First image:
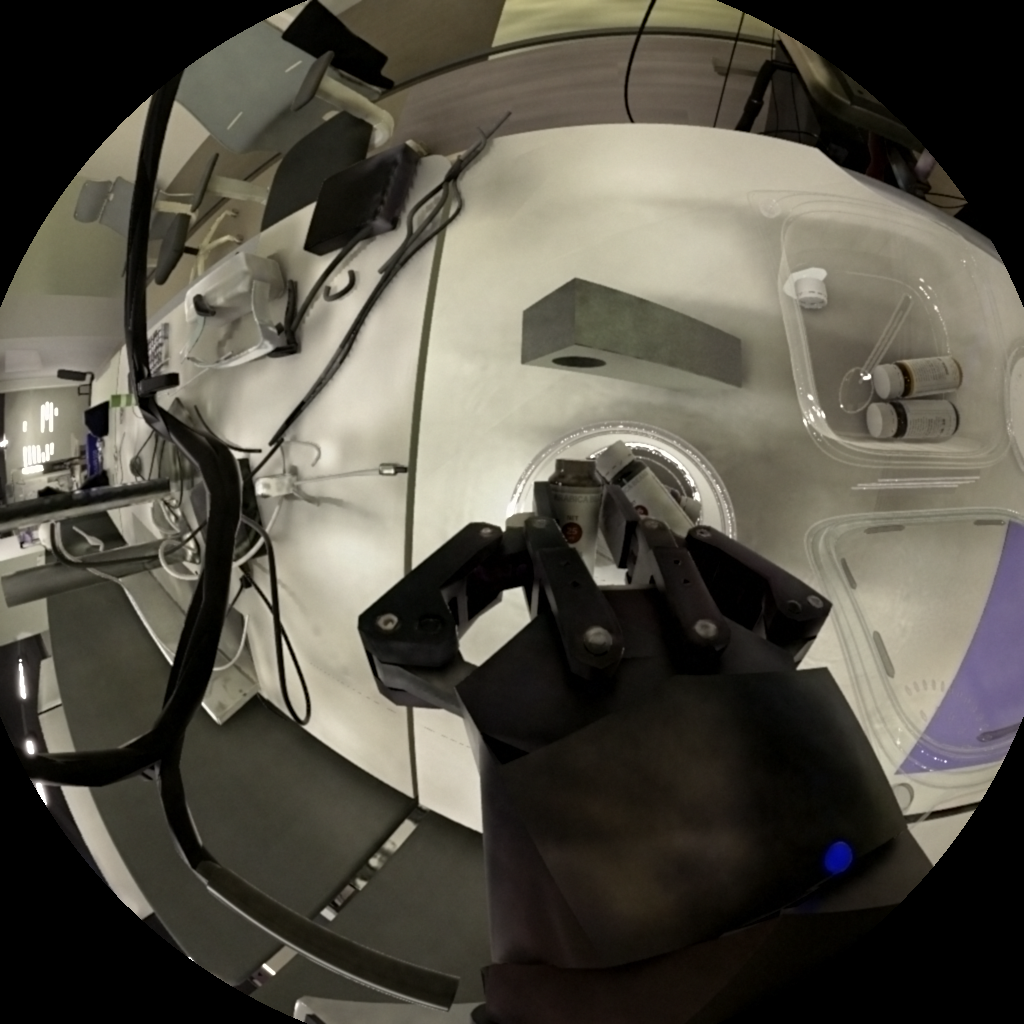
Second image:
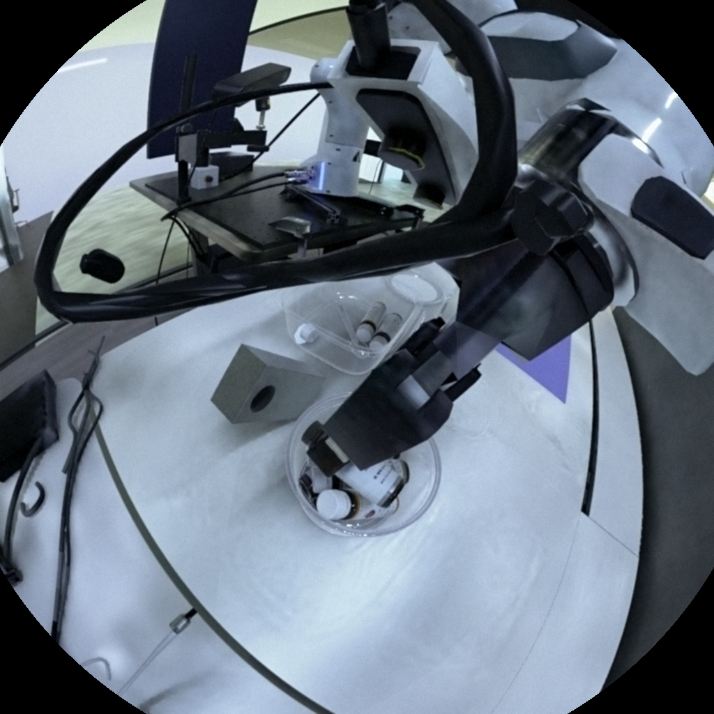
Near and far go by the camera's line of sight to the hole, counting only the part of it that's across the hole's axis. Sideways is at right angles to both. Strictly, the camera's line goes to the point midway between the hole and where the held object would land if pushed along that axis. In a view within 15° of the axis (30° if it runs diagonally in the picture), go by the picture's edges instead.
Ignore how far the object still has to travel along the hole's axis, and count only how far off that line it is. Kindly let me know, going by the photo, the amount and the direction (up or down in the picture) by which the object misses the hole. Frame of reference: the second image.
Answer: Up, 4.6 mm
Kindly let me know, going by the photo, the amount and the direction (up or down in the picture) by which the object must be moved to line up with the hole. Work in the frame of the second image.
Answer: Down, 4.6 mm
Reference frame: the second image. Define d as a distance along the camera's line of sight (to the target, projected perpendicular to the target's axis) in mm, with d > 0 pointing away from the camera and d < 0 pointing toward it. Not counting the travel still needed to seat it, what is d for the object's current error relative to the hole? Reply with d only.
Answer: -5.4
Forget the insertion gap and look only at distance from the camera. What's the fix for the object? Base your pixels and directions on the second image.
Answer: Move it away from the camera.
